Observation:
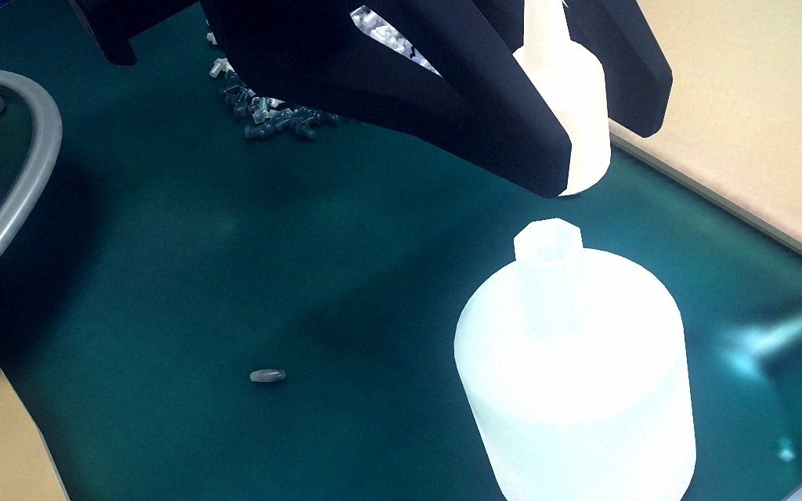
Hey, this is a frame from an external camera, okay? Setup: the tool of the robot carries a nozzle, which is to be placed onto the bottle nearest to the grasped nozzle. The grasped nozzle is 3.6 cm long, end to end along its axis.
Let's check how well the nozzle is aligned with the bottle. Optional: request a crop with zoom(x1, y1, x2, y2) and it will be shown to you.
zoom(390, 0, 780, 390)
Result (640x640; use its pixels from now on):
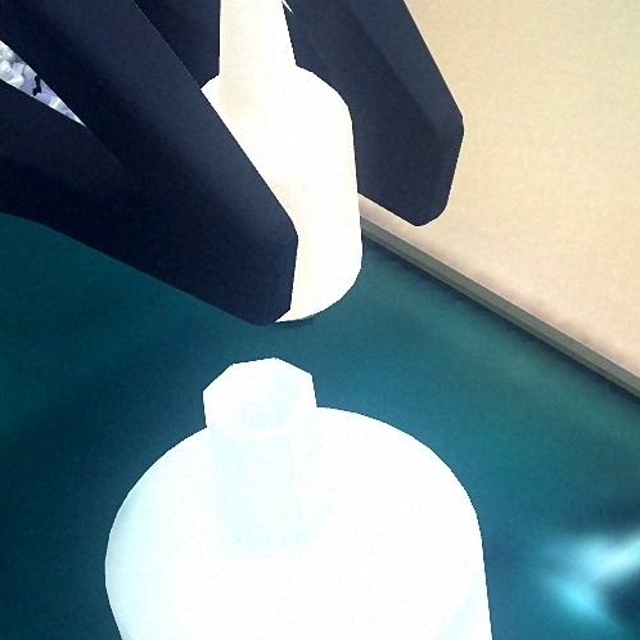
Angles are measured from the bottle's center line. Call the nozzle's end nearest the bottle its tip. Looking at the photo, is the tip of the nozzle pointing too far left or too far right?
It's pointing too far left.
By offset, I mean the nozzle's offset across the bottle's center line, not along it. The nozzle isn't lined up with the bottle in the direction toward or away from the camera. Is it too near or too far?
Too near
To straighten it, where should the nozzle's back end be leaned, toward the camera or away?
It should be leaned away from the camera.
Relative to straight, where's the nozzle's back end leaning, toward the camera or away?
It's leaning toward the camera.
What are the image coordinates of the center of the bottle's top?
[259, 398]
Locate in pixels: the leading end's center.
[276, 257]
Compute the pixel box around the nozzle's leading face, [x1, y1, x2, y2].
[192, 197, 362, 321]
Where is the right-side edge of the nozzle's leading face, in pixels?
[361, 246]
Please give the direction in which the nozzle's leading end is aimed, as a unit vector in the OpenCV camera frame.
[0.16, 0.60, 0.78]
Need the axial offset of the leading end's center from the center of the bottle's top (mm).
20.9 mm
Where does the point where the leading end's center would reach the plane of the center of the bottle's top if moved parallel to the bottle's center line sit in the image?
[299, 399]
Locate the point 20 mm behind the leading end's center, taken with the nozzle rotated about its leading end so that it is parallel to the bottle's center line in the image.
[251, 97]
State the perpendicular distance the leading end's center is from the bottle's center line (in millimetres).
4.5 mm
